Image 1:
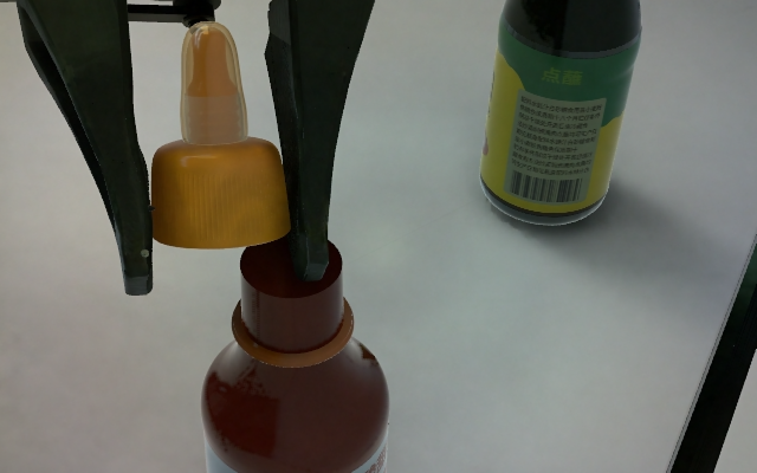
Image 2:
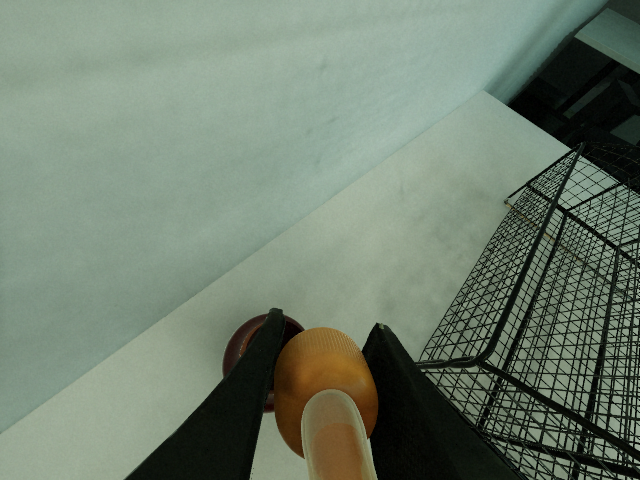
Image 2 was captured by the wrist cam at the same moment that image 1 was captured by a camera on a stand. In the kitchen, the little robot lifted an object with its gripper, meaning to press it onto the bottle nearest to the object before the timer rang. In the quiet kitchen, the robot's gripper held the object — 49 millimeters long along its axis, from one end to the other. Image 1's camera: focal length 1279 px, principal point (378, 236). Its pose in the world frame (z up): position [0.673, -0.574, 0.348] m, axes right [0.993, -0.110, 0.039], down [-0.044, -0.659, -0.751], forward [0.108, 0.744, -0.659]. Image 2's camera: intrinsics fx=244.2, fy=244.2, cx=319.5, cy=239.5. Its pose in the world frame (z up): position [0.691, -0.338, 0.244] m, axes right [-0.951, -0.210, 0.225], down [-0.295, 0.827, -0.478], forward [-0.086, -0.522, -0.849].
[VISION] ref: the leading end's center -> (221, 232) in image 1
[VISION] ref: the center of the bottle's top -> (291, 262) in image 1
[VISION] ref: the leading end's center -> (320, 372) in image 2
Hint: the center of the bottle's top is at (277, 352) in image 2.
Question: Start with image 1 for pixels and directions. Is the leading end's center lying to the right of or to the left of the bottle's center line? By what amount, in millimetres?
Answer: 16.3 mm left
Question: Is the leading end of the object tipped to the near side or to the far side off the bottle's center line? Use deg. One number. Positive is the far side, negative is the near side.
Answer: -28
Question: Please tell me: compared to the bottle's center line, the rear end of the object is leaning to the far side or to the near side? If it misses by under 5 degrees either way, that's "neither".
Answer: far side
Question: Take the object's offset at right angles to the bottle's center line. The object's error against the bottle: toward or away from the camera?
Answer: Away
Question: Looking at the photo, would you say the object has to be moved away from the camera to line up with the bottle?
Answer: No
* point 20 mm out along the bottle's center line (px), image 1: (291, 198)
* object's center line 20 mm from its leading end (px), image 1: (217, 149)
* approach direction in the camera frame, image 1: [-0.04, 0.75, 0.66]
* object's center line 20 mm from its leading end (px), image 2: (328, 409)
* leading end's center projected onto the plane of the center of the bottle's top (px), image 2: (316, 372)
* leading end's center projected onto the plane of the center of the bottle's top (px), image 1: (222, 256)
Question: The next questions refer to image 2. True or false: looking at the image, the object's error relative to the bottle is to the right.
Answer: True
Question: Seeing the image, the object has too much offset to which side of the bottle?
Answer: The right
